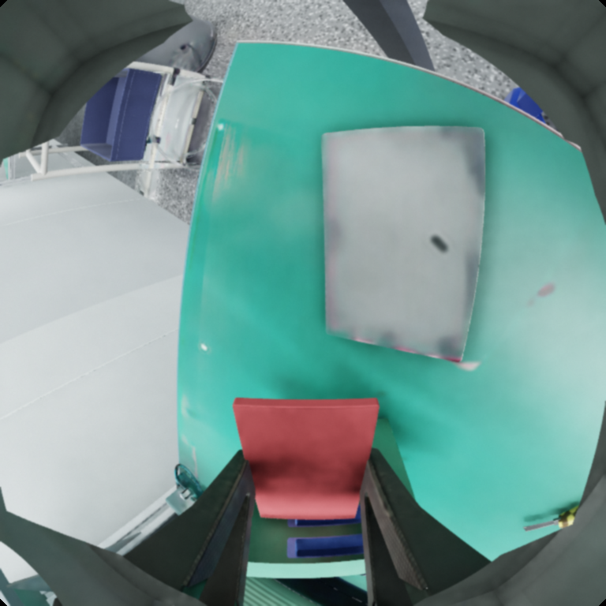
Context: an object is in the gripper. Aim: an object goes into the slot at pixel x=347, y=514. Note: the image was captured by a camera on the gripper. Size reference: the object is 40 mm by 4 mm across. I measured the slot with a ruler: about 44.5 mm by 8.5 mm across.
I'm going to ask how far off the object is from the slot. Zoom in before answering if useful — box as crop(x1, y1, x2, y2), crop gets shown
crop(160, 300, 430, 570)
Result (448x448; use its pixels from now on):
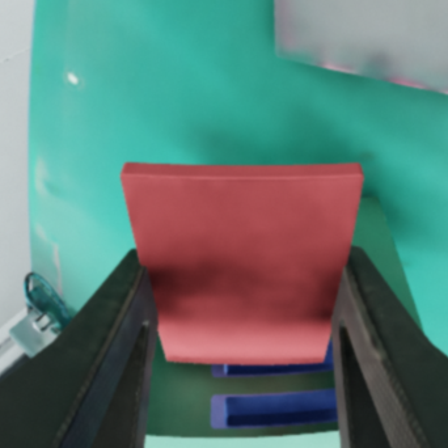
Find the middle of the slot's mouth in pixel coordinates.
(311, 357)
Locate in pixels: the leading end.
(244, 359)
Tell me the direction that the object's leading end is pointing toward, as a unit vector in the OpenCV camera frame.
[0.02, 0.93, 0.37]
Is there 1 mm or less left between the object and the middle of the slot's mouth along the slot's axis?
Yes
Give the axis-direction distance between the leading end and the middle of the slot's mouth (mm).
0.7
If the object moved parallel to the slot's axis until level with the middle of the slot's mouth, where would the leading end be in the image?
(245, 360)
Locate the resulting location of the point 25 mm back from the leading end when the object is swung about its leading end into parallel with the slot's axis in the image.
(243, 311)
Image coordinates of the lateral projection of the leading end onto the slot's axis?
(311, 356)
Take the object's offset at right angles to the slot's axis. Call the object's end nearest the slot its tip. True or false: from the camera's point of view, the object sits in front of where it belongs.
True
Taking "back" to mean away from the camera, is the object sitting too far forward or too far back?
too far forward
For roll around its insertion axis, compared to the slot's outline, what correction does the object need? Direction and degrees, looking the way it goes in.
Counterclockwise 3°
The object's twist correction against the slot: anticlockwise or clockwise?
The twist correction is anticlockwise.
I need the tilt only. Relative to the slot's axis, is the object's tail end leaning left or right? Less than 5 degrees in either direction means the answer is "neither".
neither
